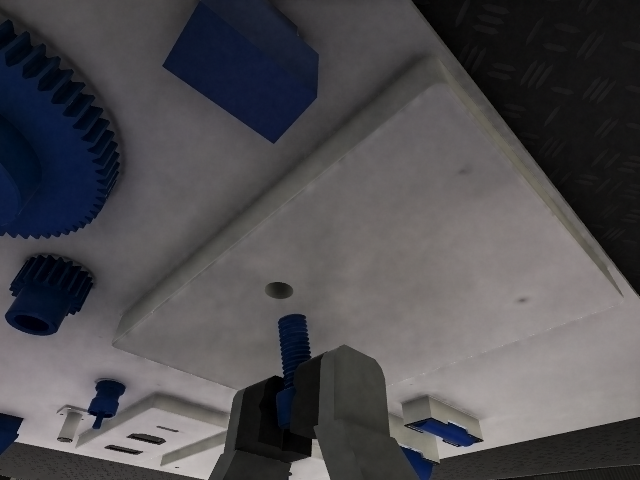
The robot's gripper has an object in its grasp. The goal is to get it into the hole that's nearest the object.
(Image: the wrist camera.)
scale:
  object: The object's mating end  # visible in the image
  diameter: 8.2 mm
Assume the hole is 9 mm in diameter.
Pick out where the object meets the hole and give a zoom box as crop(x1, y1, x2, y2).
crop(220, 220, 380, 380)
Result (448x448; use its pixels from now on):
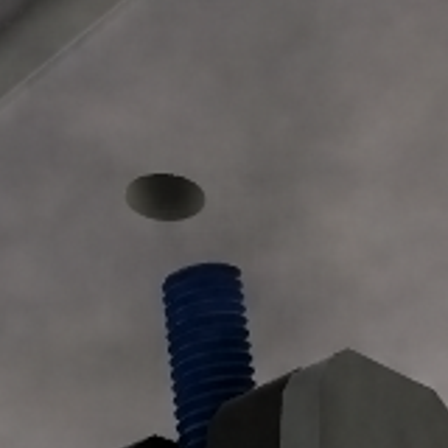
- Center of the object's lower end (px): (201, 276)
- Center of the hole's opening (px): (164, 198)
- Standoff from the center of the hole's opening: 12.3 mm
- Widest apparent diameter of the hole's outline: 80 px
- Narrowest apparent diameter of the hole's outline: 46 px
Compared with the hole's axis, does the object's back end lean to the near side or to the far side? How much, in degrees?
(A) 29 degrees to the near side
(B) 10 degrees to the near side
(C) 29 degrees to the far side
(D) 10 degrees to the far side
D
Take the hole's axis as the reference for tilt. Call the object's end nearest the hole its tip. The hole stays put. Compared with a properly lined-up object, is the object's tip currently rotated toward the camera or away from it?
The tip is rotated 10° toward the camera.
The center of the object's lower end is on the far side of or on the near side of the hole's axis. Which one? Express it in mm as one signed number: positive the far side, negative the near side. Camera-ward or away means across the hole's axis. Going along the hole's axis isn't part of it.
-4.4
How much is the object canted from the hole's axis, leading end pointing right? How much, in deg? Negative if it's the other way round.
-10
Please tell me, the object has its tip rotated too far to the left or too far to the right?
Too far to the left.
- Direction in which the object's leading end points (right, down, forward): [-0.15, -0.84, 0.52]
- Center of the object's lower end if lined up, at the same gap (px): (154, 295)
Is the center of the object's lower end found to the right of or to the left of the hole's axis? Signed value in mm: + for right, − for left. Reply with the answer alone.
4.6
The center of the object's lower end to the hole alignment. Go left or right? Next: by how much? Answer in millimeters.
Left, 4.6 mm
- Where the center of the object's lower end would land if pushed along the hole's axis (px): (208, 179)
